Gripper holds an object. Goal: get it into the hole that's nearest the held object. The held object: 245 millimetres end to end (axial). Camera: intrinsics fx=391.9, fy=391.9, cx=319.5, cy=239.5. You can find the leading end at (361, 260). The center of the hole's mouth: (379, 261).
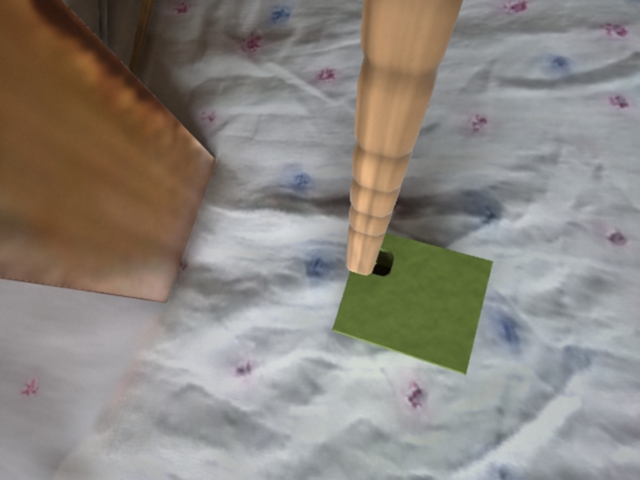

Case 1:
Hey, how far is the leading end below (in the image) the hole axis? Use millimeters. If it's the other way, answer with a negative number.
2
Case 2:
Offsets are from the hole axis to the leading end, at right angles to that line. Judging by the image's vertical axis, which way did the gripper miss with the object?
Down
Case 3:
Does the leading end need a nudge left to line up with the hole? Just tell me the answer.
no
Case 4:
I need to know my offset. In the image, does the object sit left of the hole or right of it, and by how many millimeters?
Left of it, 4 mm
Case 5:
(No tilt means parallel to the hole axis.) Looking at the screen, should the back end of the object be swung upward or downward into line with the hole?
downward
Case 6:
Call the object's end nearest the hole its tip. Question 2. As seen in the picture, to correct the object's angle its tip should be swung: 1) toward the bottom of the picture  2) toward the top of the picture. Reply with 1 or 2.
2
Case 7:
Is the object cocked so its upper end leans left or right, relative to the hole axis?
right
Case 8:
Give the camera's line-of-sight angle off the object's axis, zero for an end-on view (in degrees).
16.3°
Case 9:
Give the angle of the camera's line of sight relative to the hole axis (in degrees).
10.1°
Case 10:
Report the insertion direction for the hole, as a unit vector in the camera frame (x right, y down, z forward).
[0.16, 0.23, 0.96]
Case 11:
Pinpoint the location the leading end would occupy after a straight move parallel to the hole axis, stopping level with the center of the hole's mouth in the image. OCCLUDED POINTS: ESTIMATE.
(364, 270)
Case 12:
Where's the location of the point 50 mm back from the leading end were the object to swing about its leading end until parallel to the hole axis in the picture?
(338, 192)
